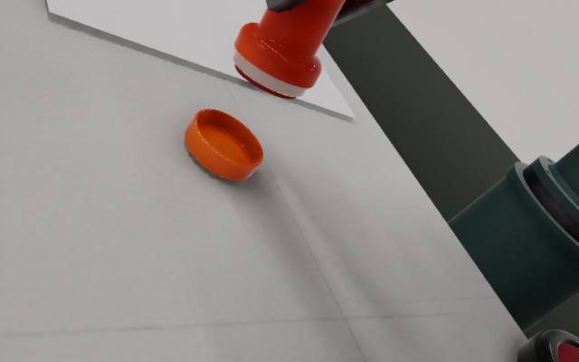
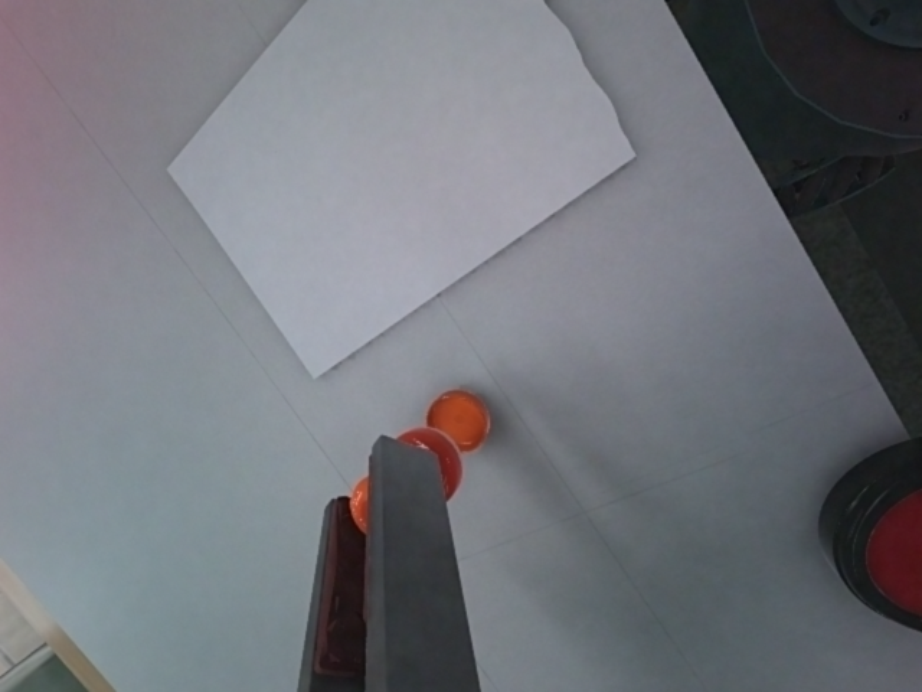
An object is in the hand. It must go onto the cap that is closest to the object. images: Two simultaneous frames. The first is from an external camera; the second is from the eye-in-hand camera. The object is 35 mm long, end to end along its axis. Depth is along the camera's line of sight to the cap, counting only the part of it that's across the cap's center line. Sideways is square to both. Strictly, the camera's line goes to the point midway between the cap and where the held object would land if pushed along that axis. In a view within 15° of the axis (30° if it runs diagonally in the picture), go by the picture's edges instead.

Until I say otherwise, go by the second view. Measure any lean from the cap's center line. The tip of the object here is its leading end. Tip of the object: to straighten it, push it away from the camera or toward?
Toward

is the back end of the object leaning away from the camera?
no

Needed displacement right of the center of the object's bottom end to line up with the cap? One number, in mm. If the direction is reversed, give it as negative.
1.2

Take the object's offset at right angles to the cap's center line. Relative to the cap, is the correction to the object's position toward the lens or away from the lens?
Toward the lens
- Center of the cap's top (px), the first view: (230,136)
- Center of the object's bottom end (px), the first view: (266,80)
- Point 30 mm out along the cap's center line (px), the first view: (286,63)
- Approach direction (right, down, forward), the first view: [-0.58, 0.66, 0.48]
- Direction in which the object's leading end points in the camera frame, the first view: [-0.47, 0.78, 0.41]
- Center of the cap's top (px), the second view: (455,425)
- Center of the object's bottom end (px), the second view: (433,457)
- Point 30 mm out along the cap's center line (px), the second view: (432,468)
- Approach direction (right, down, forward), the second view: [0.24, -0.27, 0.93]
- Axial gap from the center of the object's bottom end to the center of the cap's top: 22.6 mm
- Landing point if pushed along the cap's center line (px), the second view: (451,427)
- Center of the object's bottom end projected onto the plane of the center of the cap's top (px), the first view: (225,134)

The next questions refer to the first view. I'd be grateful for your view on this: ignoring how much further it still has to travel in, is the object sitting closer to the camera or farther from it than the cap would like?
closer
